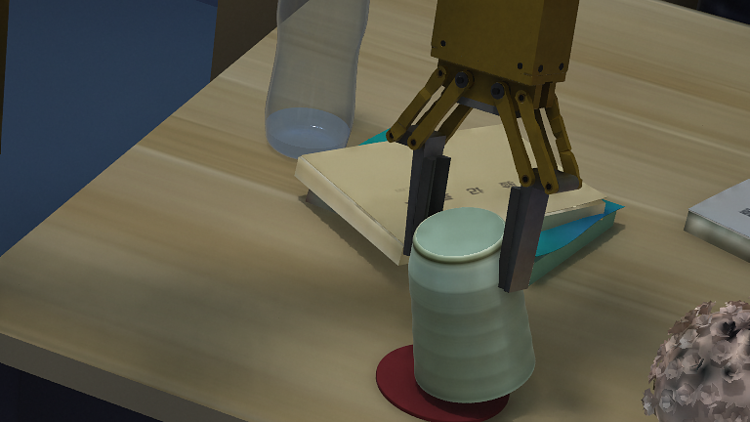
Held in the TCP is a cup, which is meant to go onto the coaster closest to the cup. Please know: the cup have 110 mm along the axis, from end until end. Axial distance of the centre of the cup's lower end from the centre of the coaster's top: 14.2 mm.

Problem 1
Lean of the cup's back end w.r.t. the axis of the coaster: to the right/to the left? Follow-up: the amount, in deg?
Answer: 12° left
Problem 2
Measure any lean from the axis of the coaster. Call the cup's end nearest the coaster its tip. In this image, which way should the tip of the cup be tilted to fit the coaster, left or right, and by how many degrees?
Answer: Left, 12 degrees
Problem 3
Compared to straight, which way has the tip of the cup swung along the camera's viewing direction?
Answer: Away from the camera
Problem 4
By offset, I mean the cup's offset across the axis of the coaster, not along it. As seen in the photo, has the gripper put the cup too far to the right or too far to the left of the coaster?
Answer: It has put it too far to the right.
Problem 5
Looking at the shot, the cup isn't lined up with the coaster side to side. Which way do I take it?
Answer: Left
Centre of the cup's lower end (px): (474, 367)
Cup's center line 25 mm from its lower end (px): (472, 337)
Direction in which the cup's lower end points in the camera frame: [0.09, 0.84, 0.54]
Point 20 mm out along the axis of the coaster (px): (447, 356)
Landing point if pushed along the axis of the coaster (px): (471, 384)
